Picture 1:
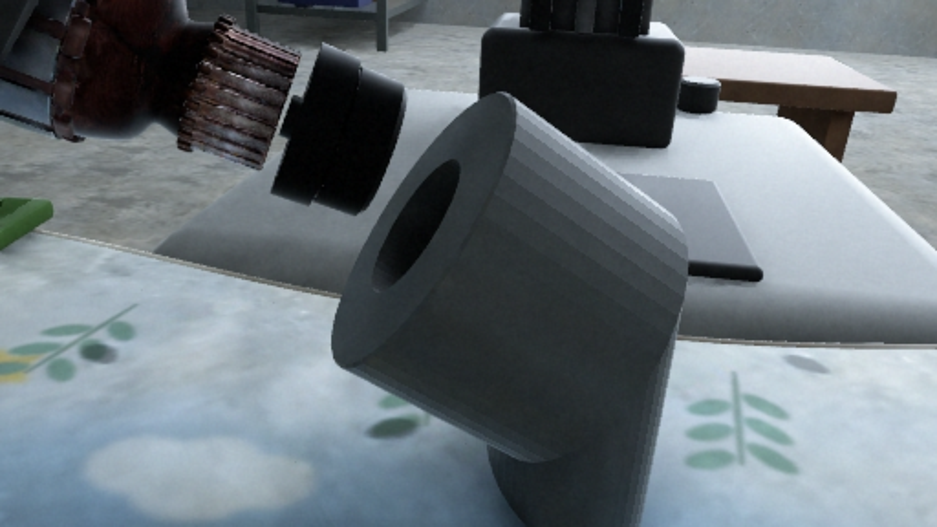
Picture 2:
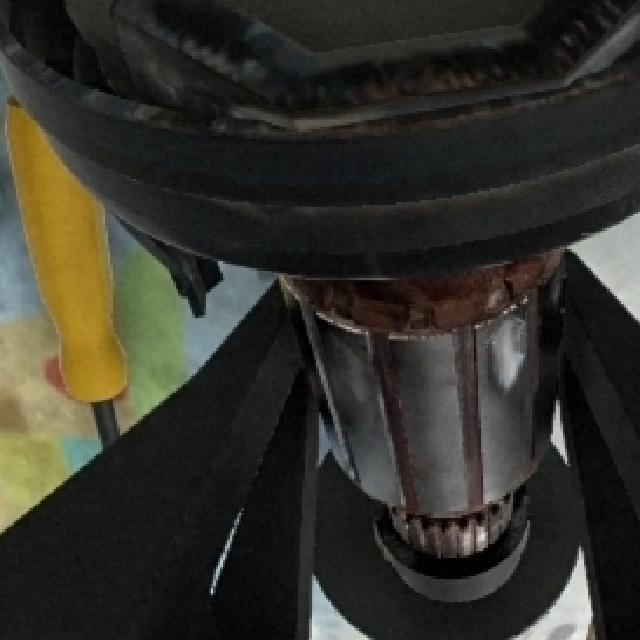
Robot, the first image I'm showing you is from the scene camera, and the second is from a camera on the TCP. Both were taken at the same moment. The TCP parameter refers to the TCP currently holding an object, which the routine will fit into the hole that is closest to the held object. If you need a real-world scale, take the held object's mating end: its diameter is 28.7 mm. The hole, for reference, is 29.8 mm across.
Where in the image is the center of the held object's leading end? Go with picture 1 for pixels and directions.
[383, 152]
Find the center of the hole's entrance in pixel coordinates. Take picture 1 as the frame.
[414, 224]
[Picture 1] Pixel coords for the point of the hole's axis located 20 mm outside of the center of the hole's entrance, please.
[325, 168]
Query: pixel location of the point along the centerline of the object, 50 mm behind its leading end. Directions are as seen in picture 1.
[105, 46]
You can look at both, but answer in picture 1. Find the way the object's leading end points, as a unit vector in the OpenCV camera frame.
[0.90, 0.32, 0.29]
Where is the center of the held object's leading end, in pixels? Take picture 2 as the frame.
[456, 544]
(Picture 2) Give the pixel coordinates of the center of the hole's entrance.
[442, 520]
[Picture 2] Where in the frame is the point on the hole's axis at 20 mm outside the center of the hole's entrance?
[438, 498]
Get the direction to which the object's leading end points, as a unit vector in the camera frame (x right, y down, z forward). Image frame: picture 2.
[0.05, 0.75, 0.65]
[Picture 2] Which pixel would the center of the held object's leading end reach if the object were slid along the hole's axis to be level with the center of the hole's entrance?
[457, 555]
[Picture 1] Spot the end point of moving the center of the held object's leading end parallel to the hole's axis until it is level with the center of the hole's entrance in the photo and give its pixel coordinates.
[437, 187]
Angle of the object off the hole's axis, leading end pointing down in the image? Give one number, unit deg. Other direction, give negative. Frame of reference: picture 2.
12
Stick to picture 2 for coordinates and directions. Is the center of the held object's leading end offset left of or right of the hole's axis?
right
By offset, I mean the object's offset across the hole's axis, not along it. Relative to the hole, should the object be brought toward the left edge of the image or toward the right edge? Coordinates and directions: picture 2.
It should be brought toward the left edge.
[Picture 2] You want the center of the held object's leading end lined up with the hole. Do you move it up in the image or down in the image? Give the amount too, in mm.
up, 7.8 mm
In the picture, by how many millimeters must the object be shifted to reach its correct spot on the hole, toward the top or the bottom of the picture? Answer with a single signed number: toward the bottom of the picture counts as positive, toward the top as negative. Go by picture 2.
-7.8 mm
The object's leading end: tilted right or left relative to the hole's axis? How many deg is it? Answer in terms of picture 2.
right, 1°
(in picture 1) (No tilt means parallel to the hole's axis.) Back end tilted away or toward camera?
away
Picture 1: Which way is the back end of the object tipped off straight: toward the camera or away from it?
The back end is tipped away from the camera.
